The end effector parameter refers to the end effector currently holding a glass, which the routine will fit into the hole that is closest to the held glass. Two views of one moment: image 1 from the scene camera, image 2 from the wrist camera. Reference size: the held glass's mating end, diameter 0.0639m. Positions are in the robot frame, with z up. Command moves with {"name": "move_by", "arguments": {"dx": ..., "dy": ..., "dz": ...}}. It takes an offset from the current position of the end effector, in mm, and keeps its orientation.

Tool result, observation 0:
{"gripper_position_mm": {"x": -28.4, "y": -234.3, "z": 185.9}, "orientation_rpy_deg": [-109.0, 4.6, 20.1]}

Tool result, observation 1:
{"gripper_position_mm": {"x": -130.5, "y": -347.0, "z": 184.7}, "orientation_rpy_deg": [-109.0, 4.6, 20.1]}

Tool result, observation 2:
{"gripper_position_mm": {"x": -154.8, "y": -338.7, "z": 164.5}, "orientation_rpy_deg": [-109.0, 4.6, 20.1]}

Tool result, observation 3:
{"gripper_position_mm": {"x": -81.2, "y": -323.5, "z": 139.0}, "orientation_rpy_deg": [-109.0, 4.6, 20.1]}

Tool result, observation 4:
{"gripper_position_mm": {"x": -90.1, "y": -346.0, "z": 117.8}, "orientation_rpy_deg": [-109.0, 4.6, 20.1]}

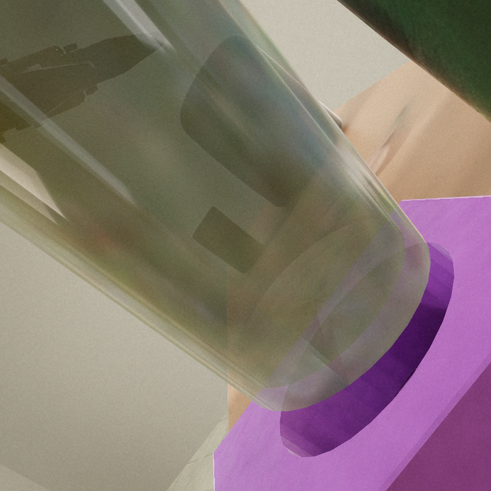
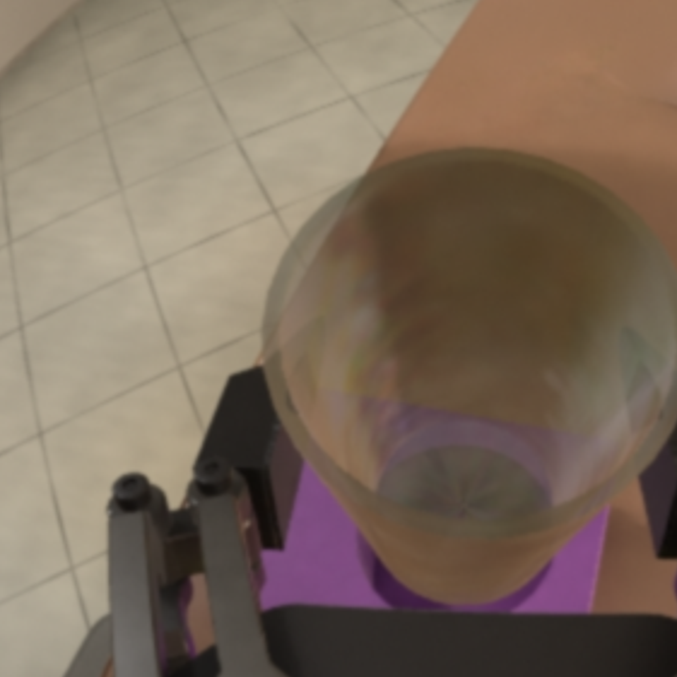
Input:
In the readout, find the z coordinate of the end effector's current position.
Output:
117.8 mm

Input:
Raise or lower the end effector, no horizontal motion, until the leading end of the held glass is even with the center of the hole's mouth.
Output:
{"name": "move_by", "arguments": {"dx": 0.0, "dy": 0.0, "dz": -11.0}}

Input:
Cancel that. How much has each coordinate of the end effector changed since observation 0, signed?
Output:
{"x": -61.7, "y": -111.7, "z": -68.1}

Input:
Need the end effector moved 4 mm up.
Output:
{"name": "move_by", "arguments": {"dx": 0.0, "dy": 0.0, "dz": 4.0}}
